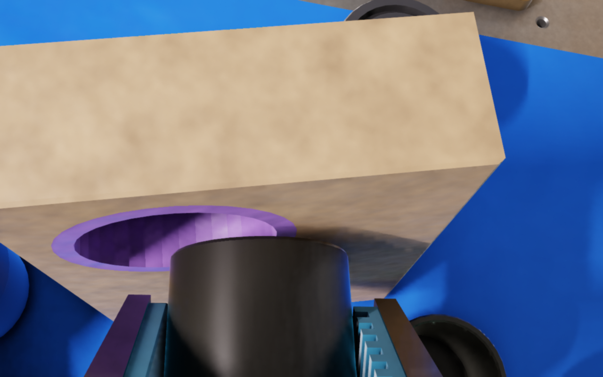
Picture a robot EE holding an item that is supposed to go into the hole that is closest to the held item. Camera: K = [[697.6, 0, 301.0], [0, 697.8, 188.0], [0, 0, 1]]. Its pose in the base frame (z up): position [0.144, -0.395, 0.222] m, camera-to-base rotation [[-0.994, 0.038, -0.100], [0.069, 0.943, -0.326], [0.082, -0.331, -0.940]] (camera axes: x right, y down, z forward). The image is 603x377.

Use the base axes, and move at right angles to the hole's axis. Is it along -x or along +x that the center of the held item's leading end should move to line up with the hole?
+x
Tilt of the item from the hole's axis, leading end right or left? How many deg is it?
right, 5 degrees
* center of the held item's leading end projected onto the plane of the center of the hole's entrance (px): [258, 244]
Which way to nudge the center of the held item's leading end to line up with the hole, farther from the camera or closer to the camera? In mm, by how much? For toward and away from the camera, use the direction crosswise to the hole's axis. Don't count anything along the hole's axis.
closer, 5 mm
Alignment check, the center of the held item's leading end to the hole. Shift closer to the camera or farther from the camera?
closer
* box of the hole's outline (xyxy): [74, 212, 276, 267]
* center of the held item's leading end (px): [259, 257]
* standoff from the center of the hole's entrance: 2 mm
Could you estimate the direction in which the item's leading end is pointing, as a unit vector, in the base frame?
[-0.04, -1.00, 0.02]
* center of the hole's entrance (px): [178, 243]
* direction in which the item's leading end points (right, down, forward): [-0.03, -0.95, 0.31]
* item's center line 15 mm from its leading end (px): [260, 349]
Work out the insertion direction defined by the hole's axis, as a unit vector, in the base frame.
[0.04, -1.00, 0.00]
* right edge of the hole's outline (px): [276, 235]
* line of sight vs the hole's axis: 75 degrees
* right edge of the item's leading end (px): [347, 256]
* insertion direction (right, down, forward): [-0.11, -0.94, 0.32]
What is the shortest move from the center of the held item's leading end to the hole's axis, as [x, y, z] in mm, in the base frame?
[12.9, 0.5, 4.7]
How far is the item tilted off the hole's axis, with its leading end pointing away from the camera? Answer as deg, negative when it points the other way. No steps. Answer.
-1
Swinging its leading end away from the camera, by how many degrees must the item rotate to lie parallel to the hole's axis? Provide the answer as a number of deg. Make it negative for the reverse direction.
1
